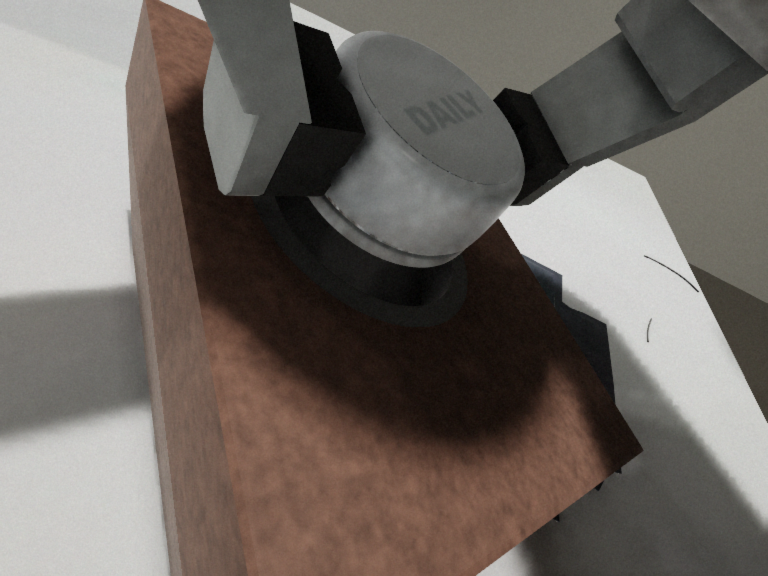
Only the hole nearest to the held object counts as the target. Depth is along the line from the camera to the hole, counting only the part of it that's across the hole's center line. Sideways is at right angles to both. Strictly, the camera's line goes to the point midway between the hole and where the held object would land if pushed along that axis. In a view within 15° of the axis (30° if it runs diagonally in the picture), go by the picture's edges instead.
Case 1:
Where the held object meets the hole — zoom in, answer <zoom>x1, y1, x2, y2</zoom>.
<zoom>190, 60, 540, 410</zoom>
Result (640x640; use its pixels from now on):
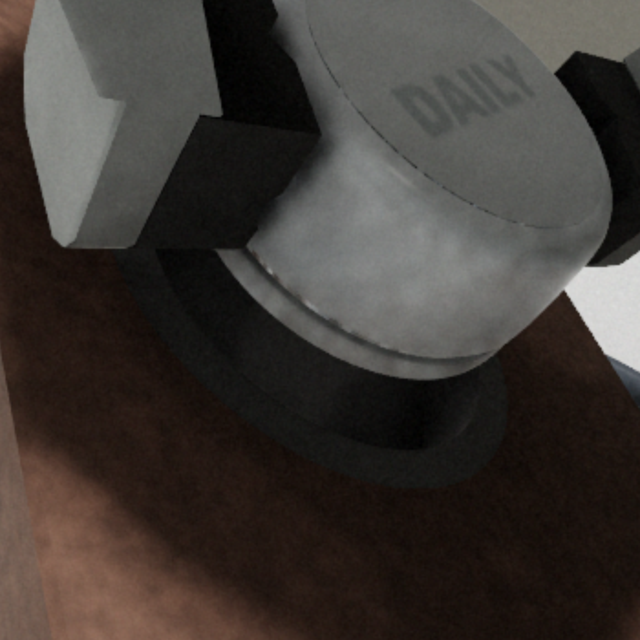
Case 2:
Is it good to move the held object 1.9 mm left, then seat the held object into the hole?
Not yet. That move goes the wrong way. Tilt the held object's tail end 10° to the far side, pivoting on its leading end. Move the held object 1.9 mm right. Then push it straight in.
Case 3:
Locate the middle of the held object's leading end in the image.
x=363, y=222
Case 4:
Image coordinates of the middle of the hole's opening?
x=333, y=286
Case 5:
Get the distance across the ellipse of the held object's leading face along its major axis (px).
377 px
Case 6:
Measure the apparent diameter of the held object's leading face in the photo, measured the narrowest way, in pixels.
228 px
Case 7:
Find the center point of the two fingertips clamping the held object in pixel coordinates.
x=366, y=212
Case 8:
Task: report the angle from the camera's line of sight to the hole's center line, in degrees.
59°
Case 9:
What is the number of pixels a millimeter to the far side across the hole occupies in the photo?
4.4
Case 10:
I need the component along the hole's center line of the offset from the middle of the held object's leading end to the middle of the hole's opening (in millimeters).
9.3 mm
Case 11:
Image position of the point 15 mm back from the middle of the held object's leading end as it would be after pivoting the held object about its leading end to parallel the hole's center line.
x=452, y=112
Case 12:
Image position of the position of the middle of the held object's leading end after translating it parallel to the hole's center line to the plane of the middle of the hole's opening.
x=317, y=279
